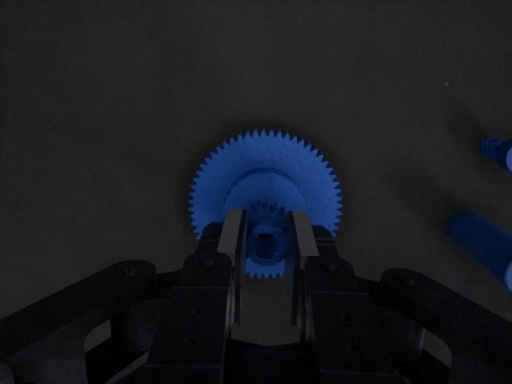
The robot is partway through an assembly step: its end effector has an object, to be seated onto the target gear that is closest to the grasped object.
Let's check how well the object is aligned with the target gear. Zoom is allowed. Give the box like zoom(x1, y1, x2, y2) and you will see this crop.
zoom(140, 140, 340, 340)
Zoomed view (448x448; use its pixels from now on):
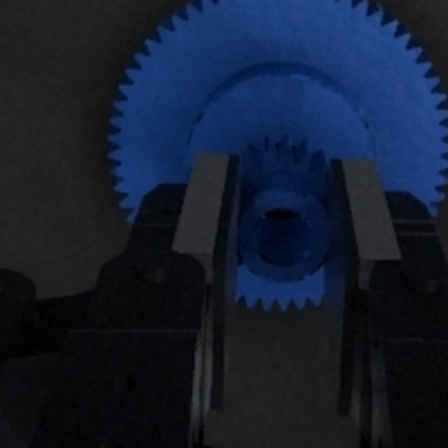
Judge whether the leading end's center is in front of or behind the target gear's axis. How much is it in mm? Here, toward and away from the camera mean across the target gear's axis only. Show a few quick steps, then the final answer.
Leading end at (281, 196), target gear at (280, 168)
Gap along the axis ≈ 1.5 mm
Pushed straight on, it lands at (281, 194)
Its miss has a component of 25.3 px away from the viewer
Scale that way ≈ 5.62 px/mm
Offset = 25.3 / 5.62 = 4.5 mm
Answer: behind, 4.5 mm
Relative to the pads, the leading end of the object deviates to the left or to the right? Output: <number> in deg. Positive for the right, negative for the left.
-1
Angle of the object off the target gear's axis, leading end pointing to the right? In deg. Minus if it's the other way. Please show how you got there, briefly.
Leading end at (281, 196)
20 mm back along its center line: (283, 237)
If it were straight, that would be at (282, 240)
The difference has a component of 1.1 px to the right
At about 6.67 px/mm, that's 1.1 / 6.67 = 0.2 mm
Its tail end leans asin(0.2 / 20) = 1° that way, so its leading end points to the left
Answer: -1
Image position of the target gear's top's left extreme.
(183, 170)
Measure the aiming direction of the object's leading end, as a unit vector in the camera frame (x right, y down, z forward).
[0.00, -0.23, 0.97]
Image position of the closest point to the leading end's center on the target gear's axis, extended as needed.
(280, 171)
